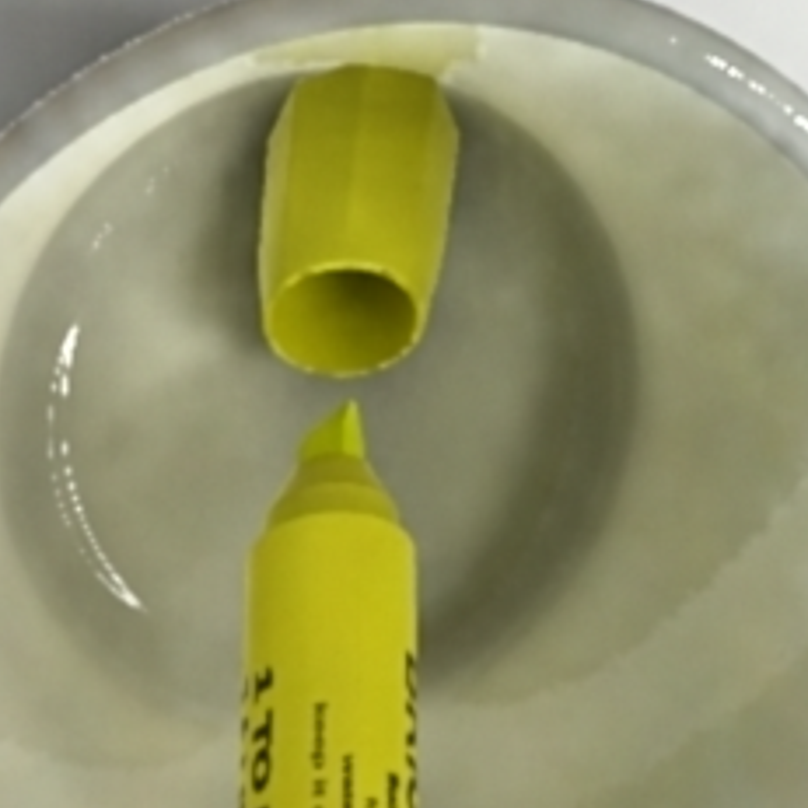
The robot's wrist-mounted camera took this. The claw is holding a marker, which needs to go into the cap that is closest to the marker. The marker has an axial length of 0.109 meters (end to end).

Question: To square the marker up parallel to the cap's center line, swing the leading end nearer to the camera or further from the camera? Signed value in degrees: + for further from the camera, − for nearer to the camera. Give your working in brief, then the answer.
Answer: If it were straight, the marker would be seen about 51° from end-on
It's seen about 55° from end-on
Its rear end leans 55 - 51 = 4° further from the camera, so its leading end points nearer to the camera
=> +4
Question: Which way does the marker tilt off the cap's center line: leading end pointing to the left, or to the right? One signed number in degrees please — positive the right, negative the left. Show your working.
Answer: Leading end at (336, 408)
30 mm back along its center line: (333, 691)
If it were straight, that would be at (306, 680)
The difference has a component of 27.9 px to the right
At about 10.7 px/mm, that's 27.9 / 10.7 = 2.6 mm
Its rear end leans asin(2.6 / 30) = 5° that way, so its leading end points to the left
=> -5
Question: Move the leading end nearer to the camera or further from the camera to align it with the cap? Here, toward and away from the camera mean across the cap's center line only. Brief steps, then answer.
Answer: Leading end at (336, 408), cap at (343, 322)
Gap along the axis ≈ 11.8 mm
Pushed straight in, it lands at (346, 307)
Its miss has a component of 14.9 px nearer to the camera
Scale that way ≈ 7.32 px/mm
Offset = 14.9 / 7.32 = 2.0 mm
=> Further
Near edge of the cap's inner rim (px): (348, 267)
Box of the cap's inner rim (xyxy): [269, 267, 417, 372]
